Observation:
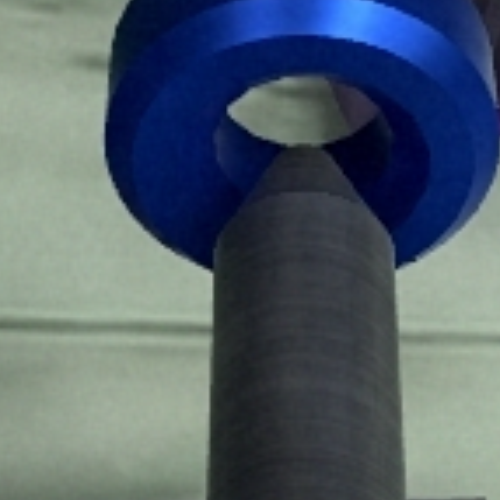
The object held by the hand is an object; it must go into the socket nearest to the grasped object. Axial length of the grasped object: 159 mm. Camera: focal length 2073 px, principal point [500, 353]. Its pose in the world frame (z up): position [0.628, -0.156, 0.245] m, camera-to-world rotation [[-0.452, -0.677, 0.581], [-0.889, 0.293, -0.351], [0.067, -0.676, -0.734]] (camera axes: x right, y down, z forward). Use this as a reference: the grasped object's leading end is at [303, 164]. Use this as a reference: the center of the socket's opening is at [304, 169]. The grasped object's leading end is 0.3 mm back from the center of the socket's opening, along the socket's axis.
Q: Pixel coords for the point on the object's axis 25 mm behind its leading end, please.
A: [306, 435]
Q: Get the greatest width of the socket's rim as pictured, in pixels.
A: 234 px
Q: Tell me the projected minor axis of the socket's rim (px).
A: 171 px
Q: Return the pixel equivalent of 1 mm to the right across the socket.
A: 14.3
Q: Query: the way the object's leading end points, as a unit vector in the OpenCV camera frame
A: [-0.07, -0.73, 0.68]
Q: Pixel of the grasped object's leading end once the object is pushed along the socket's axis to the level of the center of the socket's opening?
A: [303, 161]
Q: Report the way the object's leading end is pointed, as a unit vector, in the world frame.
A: [0.92, -0.39, -0.01]
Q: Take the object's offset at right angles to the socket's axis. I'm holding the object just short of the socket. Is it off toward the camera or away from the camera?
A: It's off toward the camera.
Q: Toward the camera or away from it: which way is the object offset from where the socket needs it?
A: Toward
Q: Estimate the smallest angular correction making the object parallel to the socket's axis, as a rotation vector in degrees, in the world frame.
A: [0, 0, 0]
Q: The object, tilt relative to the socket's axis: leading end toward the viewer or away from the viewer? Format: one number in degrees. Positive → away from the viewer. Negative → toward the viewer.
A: 0
